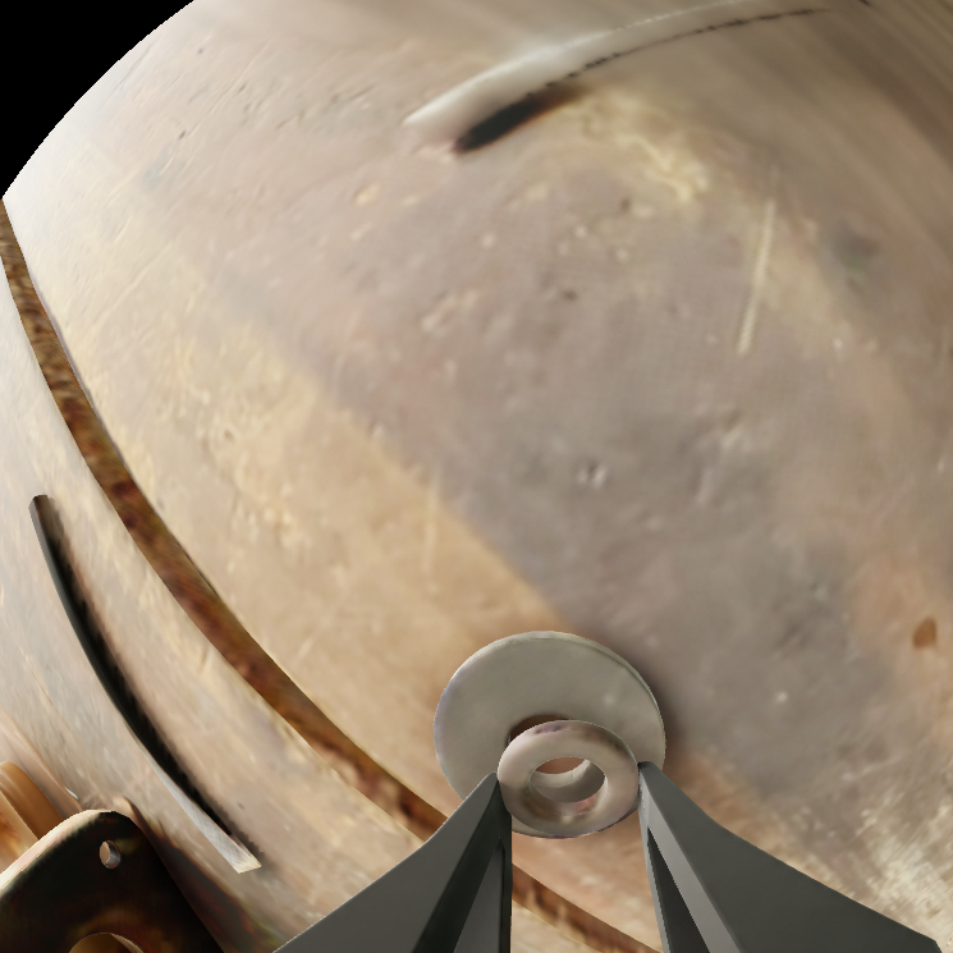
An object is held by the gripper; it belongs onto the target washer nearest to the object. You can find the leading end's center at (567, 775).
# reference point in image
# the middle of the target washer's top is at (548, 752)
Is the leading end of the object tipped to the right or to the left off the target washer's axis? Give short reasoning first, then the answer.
Leading end at (567, 775)
10 mm back along its center line: (569, 808)
If it were straight, that would be at (566, 804)
The difference has a component of 3.7 px to the right
At about 5.04 px/mm, that's 3.7 / 5.04 = 0.7 mm
Its tail end leans asin(0.7 / 10) = 4° that way, so its leading end points to the left
Final answer: Left
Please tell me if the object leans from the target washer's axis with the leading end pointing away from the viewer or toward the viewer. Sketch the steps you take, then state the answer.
Leading end at (567, 775)
10 mm back along its center line: (569, 808)
If it were straight, that would be at (566, 804)
The difference has a component of 3.9 px away from the viewer
At about 3.74 px/mm, that's 3.9 / 3.74 = 1.0 mm
Its tail end leans asin(1.0 / 10) = 6° that way, so its leading end points toward the viewer
Final answer: Toward
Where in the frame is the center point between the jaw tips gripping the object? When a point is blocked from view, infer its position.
(572, 787)
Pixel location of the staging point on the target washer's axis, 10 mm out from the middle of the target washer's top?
(545, 778)
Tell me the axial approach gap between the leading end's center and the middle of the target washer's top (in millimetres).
7.6 mm
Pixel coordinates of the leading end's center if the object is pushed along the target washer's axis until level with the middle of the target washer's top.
(569, 755)
